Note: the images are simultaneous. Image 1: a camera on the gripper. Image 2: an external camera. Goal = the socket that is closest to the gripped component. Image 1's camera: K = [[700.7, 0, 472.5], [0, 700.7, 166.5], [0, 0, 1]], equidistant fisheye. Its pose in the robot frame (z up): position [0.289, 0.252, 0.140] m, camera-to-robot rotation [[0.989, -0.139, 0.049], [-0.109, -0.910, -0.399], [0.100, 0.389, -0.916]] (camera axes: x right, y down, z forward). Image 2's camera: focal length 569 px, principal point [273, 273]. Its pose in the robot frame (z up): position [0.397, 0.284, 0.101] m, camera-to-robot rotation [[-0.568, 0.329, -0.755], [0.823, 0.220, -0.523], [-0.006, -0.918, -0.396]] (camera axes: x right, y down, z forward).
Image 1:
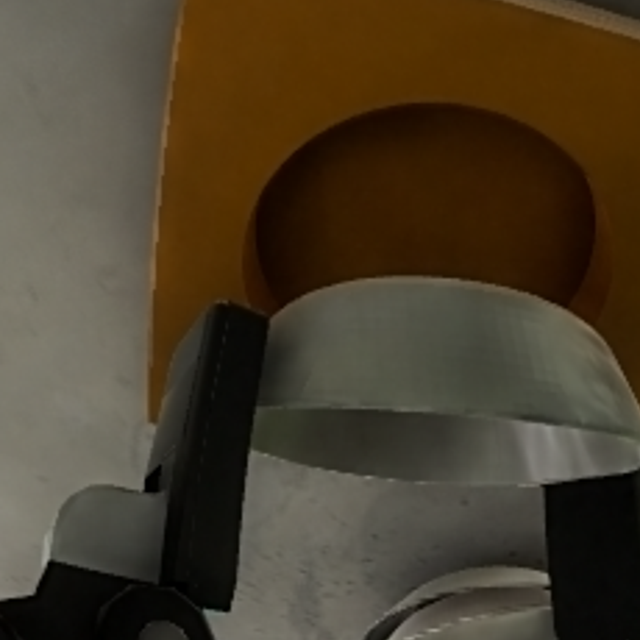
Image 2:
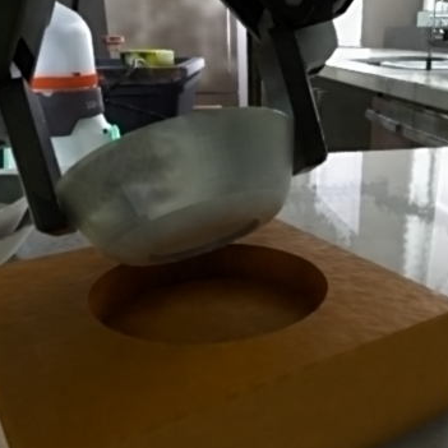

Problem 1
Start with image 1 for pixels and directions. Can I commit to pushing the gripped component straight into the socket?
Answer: No. Swing the gripped component's tail end 9° right and 34° closer to the camera, pivoting on its leading end. Then push it straight in.
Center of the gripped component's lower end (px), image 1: [439, 324]
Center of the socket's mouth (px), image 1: [429, 280]
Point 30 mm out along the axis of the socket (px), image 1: [440, 390]
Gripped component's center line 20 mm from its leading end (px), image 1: [431, 444]
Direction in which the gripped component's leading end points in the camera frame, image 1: [0.05, -0.84, 0.55]
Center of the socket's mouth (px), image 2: [210, 284]
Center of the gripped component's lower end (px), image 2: [204, 241]
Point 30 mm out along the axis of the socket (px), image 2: [204, 182]
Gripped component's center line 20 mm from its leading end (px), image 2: [181, 175]
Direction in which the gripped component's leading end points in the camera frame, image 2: [0.34, 0.93, -0.10]
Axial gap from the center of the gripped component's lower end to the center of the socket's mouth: 13 mm
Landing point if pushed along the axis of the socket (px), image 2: [207, 284]
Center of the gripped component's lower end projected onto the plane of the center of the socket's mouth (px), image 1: [435, 281]
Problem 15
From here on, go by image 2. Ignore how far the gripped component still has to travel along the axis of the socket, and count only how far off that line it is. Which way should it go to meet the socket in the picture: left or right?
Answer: Right
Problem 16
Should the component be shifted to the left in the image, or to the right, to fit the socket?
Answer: It should be shifted to the right.
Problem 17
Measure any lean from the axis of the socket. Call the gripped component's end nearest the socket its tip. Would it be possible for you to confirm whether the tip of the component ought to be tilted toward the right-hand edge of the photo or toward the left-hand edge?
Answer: It ought to be tilted toward the left-hand edge.
